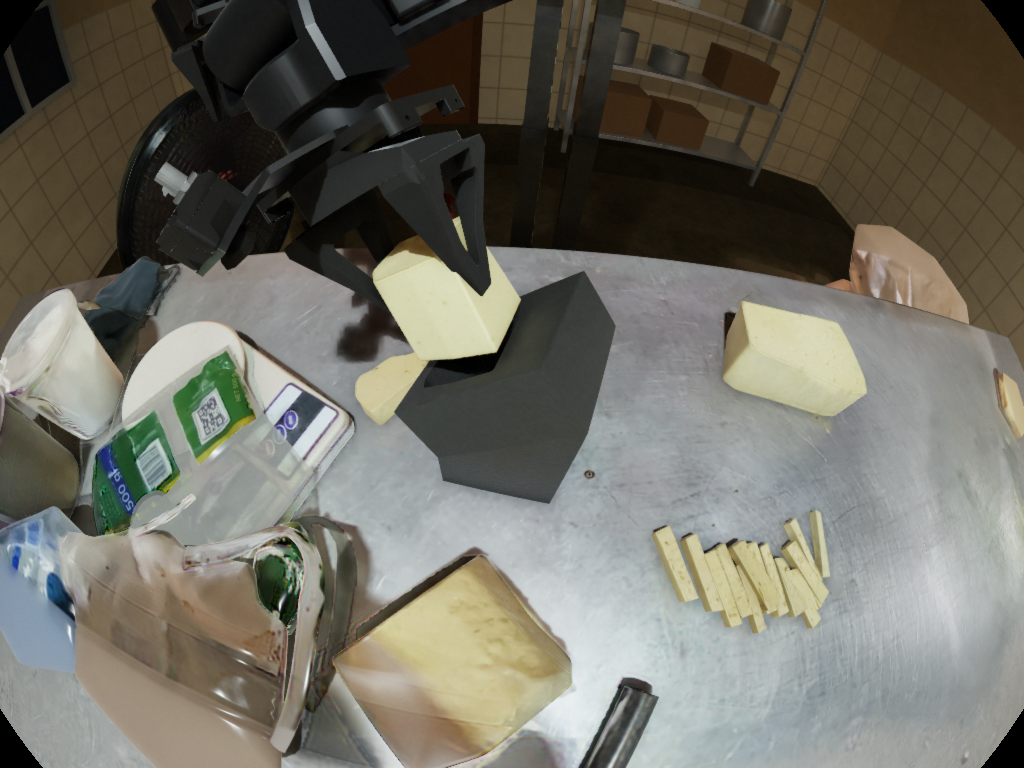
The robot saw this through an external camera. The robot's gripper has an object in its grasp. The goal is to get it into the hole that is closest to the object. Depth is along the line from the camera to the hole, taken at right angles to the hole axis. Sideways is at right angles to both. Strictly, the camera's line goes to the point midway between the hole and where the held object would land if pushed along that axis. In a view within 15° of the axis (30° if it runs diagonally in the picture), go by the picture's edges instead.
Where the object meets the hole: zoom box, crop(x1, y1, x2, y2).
crop(360, 160, 600, 400)
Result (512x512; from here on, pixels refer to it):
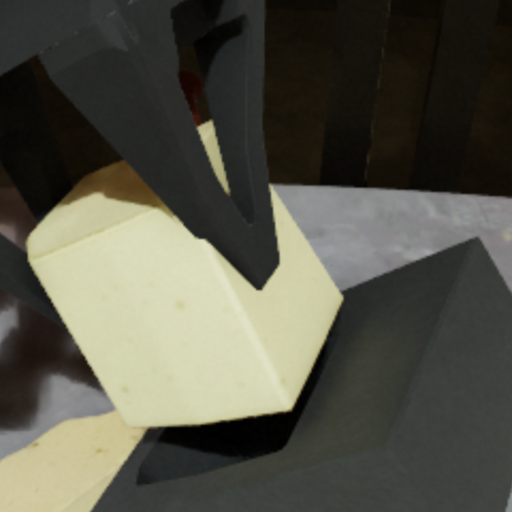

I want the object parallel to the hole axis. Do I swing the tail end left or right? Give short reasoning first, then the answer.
Leading end at [228, 370]
50 mm back along its center line: [136, 217]
If it were straight, that would be at [117, 226]
The difference has a component of 20.6 px right
At about 3.94 px/mm, that's 20.6 / 3.94 = 5.2 mm
Its tail end leans asin(5.2 / 50) = 6° that way, so its leading end points left
Answer: left

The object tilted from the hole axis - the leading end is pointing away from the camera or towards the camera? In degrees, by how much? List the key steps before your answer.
If it were straight, the object would be seen about 72° from end-on
It's seen about 66° from end-on
Its tail end leans 72 - 66 = 6° towards the camera, so its leading end points away from the camera
Answer: 6° away

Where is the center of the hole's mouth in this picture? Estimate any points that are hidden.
[229, 416]

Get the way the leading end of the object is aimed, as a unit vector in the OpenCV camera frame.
[0.42, 0.72, 0.55]

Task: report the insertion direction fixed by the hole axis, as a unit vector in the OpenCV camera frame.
[0.54, 0.71, 0.45]

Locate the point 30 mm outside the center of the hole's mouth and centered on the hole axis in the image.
[163, 332]

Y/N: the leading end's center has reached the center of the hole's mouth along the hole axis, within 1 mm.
no

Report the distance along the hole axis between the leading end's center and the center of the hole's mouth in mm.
9.5 mm

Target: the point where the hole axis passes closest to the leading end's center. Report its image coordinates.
[209, 390]

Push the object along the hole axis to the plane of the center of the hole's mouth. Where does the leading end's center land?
[248, 396]
